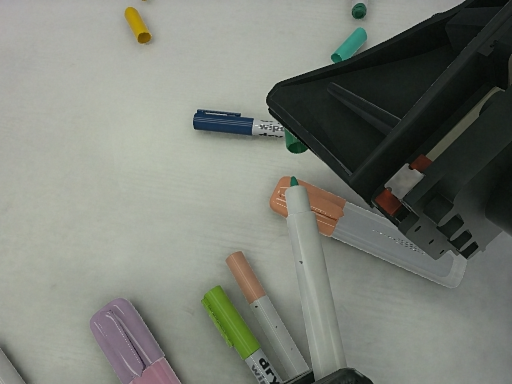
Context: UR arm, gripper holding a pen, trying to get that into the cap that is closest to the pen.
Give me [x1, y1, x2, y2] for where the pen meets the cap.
[180, 70, 390, 280]
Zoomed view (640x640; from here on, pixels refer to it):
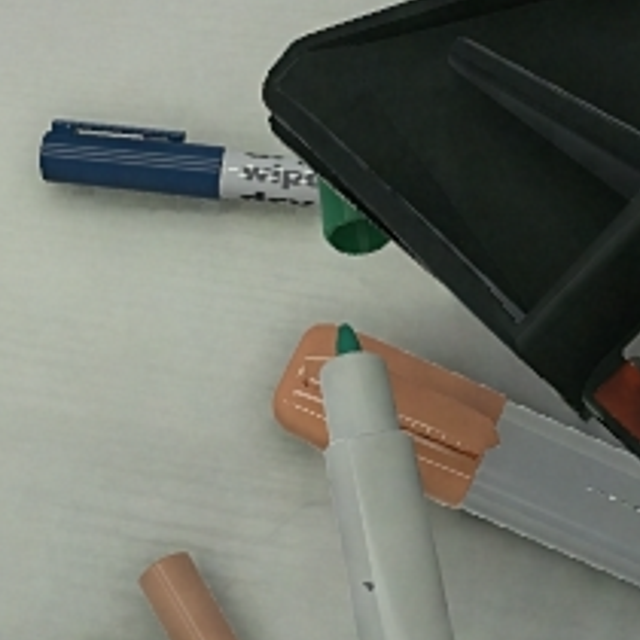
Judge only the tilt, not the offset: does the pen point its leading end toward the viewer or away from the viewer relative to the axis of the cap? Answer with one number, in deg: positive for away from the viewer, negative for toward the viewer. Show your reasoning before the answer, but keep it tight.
Leading end at [343, 324]
30 mm back along its center line: [383, 531]
If it were straight, that would be at [366, 531]
The difference has a component of 2.4 px away from the viewer
At about 2.02 px/mm, that's 2.4 / 2.02 = 1.2 mm
Its tail end leans asin(1.2 / 30) = 2° that way, so its leading end points toward the viewer
So: -2
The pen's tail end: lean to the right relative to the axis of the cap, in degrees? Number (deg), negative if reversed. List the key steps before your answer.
Leading end at [343, 324]
30 mm back along its center line: [383, 531]
If it were straight, that would be at [366, 531]
The difference has a component of 16.7 px to the right
At about 7.73 px/mm, that's 16.7 / 7.73 = 2.2 mm
Its tail end leans asin(2.2 / 30) = 4° that way, so its leading end points to the left
So: 4
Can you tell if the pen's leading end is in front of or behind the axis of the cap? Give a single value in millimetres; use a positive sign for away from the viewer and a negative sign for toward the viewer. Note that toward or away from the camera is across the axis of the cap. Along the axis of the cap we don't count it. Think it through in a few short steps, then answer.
Leading end at [343, 324], cap at [361, 236]
Gap along the axis ≈ 19.4 mm
Pushed straight in, it lands at [330, 206]
Its miss has a component of 33.4 px toward the viewer
Scale that way ≈ 3.41 px/mm
Offset = 33.4 / 3.41 = 9.8 mm
So: -9.8
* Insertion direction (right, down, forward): [-0.06, -0.91, 0.40]
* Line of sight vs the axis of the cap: 60°
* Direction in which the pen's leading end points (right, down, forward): [-0.14, -0.92, 0.37]
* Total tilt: 5°
